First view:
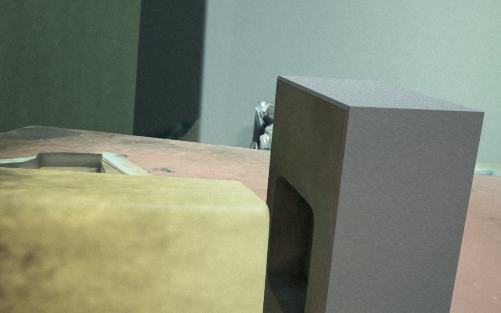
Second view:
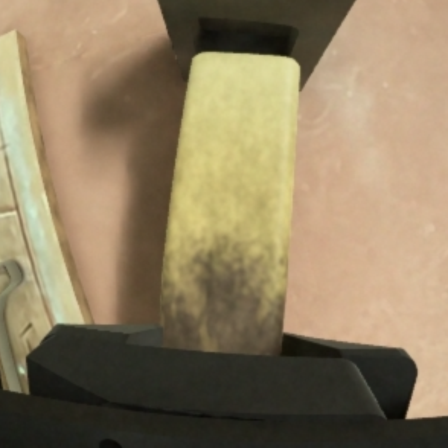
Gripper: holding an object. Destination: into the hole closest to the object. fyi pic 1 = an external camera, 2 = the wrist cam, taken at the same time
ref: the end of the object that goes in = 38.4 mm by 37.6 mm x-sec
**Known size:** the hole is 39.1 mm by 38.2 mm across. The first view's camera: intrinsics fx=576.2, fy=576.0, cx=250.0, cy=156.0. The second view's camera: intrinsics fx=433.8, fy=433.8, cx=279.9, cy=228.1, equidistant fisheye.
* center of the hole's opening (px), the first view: (287, 250)
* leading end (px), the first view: (252, 254)
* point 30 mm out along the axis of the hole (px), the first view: (187, 252)
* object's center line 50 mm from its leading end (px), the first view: (70, 253)
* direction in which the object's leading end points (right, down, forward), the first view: [0.97, 0.04, 0.23]
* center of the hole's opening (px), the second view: (243, 42)
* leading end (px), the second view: (249, 70)
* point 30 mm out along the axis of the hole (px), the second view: (235, 118)
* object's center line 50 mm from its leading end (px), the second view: (235, 205)
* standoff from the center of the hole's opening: 11.6 mm
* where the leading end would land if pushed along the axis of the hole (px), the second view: (252, 42)
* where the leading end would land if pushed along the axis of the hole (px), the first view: (291, 253)

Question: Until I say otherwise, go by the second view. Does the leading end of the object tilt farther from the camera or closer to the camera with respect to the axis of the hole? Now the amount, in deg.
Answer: farther, 1 degree

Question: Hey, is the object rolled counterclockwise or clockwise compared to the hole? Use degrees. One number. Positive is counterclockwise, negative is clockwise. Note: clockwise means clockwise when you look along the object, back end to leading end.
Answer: 7

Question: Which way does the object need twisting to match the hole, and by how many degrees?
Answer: Clockwise, 7°

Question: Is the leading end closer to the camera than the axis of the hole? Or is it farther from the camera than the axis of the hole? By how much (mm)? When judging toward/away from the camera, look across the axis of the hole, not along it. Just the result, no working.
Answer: closer, 0.6 mm

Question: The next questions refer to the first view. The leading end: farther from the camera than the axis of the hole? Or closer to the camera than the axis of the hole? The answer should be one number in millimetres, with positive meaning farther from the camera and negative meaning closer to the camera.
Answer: -3.4

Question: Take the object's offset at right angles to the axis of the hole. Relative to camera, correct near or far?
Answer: Far
